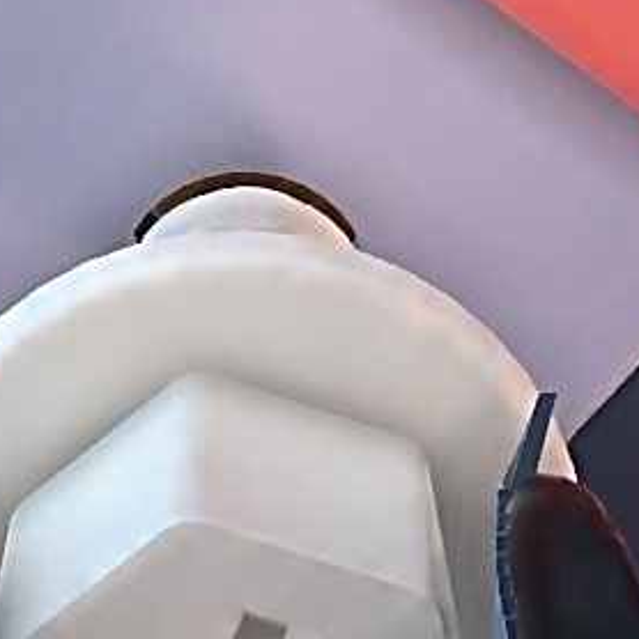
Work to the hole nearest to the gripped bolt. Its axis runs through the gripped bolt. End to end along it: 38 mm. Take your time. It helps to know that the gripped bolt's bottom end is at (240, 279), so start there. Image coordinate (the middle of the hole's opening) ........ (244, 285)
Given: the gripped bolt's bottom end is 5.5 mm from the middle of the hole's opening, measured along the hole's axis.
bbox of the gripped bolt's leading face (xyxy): [131, 177, 348, 380]
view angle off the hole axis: 34 deg
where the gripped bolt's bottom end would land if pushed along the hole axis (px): (241, 227)

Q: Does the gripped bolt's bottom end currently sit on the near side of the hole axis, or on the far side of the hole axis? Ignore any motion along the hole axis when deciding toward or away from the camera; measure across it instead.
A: near side

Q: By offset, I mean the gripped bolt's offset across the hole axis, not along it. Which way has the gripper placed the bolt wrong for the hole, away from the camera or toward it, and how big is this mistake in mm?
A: Toward the camera, 4.0 mm.

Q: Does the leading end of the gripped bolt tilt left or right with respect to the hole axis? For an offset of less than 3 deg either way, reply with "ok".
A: ok

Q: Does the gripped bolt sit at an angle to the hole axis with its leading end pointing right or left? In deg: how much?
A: 0 deg

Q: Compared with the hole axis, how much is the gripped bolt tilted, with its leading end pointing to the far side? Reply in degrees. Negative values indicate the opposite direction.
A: 4

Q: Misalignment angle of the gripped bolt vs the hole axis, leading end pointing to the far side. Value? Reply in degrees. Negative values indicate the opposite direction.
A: 4

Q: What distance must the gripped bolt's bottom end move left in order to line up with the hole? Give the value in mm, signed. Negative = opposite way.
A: -0.3
